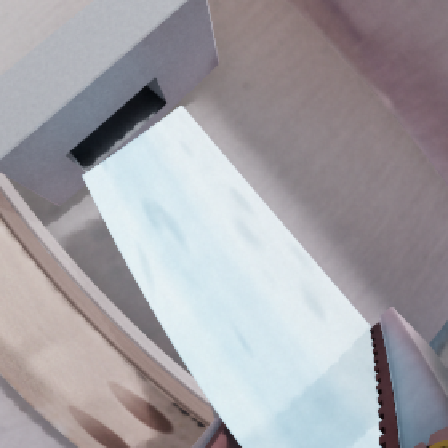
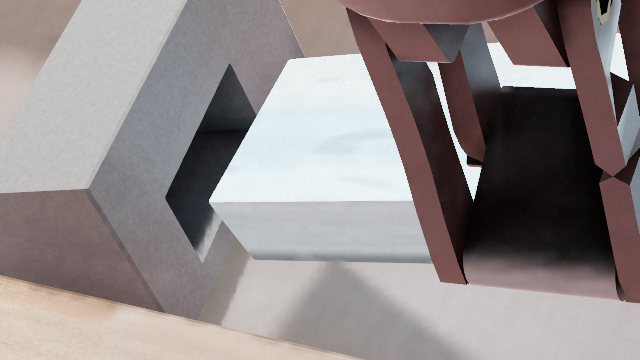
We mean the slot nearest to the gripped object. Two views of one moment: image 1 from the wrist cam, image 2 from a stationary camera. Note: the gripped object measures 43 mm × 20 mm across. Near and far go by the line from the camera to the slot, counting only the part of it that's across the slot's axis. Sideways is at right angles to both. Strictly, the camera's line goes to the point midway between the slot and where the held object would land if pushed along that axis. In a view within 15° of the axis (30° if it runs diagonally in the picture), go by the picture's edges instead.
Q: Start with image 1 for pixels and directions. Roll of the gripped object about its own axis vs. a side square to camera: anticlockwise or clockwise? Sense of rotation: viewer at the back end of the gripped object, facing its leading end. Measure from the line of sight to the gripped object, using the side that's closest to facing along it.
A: Anticlockwise
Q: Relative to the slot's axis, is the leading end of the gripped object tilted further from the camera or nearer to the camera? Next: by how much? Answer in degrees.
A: Further, 8 degrees
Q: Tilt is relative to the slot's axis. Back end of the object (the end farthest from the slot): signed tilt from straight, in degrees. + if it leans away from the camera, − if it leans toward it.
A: -8°
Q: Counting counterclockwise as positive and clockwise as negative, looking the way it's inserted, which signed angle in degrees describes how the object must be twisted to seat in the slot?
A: -3°
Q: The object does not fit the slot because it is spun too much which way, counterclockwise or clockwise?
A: counterclockwise
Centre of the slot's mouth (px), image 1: (119, 128)
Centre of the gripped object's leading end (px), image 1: (142, 152)
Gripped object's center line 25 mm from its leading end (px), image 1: (176, 204)
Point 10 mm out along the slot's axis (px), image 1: (135, 144)
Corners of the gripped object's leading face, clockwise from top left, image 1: (81, 175), (181, 104), (196, 130), (106, 193)
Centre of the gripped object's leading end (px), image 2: (271, 158)
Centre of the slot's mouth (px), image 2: (216, 160)
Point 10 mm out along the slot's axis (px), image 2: (254, 158)
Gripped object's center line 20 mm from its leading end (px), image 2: (342, 156)
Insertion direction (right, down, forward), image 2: [-0.90, 0.05, 0.44]
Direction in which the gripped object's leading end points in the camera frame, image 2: [-0.79, 0.01, 0.62]
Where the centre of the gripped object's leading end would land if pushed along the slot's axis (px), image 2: (215, 161)
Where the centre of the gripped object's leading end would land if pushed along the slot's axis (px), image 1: (118, 128)
